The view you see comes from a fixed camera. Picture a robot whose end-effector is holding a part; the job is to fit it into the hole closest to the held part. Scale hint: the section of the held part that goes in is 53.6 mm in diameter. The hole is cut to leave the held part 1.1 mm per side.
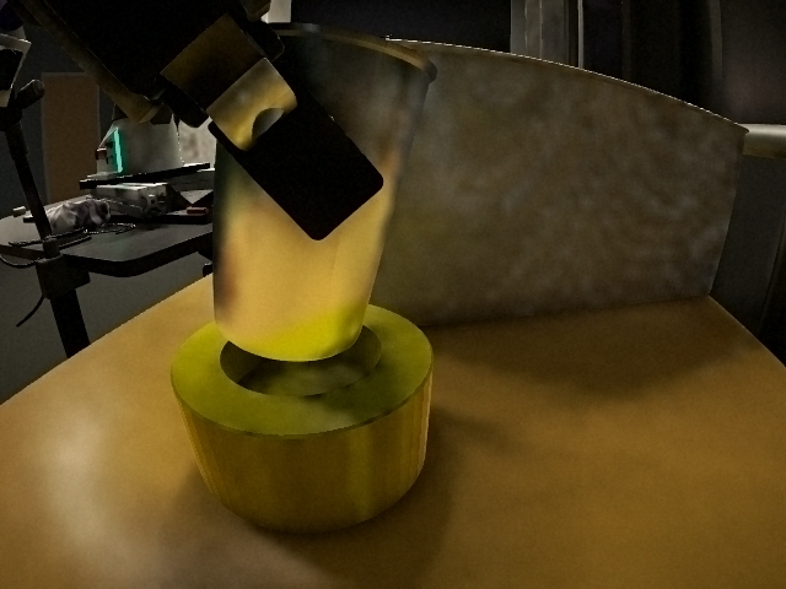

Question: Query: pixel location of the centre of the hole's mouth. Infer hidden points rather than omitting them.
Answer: [300, 348]
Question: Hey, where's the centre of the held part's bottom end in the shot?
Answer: [286, 328]
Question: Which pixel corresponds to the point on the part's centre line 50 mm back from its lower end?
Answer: [305, 184]
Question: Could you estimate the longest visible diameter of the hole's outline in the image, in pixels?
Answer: 162 px
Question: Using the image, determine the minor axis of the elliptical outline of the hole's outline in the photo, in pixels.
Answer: 81 px
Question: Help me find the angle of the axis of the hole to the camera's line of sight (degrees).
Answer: 61°
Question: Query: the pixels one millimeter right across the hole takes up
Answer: 2.9
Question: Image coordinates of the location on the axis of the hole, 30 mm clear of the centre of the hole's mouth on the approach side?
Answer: [293, 264]
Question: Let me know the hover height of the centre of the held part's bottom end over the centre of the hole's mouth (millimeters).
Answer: 4.7 mm
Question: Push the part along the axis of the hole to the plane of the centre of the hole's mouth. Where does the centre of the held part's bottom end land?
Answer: [288, 339]
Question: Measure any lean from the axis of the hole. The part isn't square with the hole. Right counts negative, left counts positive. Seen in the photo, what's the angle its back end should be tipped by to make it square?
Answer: 10°
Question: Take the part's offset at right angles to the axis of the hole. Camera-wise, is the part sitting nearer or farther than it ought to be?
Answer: farther
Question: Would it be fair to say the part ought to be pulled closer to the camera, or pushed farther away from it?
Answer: pulled
